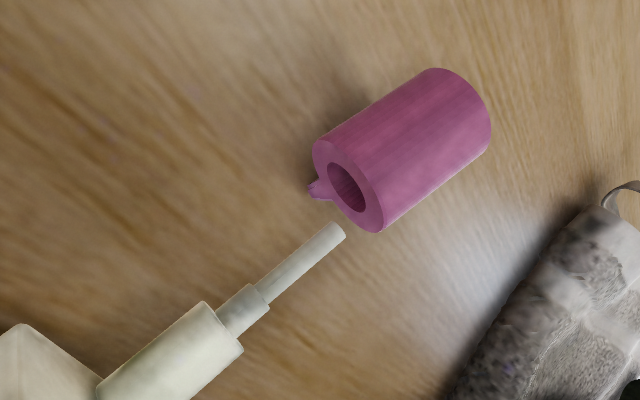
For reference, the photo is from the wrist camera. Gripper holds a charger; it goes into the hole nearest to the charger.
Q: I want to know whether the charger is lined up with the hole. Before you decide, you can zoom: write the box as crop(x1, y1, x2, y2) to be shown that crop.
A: crop(170, 110, 460, 400)
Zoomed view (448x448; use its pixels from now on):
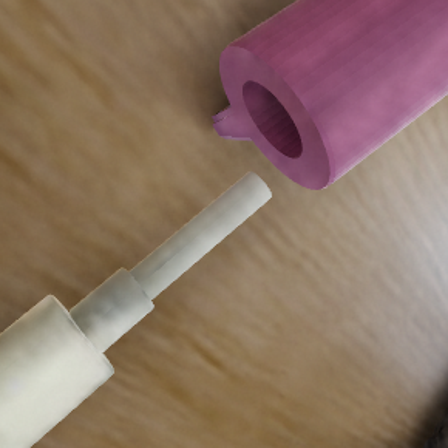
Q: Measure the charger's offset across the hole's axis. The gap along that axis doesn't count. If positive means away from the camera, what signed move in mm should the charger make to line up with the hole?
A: +1 mm
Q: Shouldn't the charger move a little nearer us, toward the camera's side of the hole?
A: No
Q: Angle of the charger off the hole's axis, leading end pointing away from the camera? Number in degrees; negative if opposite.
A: -1
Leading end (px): [260, 184]
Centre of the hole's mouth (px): [271, 120]
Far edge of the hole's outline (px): [259, 130]
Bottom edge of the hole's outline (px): [298, 157]
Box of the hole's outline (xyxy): [242, 80, 302, 158]
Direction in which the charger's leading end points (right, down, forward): [0.75, -0.60, 0.29]
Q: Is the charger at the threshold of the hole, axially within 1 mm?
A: No
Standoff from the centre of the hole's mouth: 6 mm
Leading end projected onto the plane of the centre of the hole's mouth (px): [300, 154]
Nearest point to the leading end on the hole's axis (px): [230, 148]
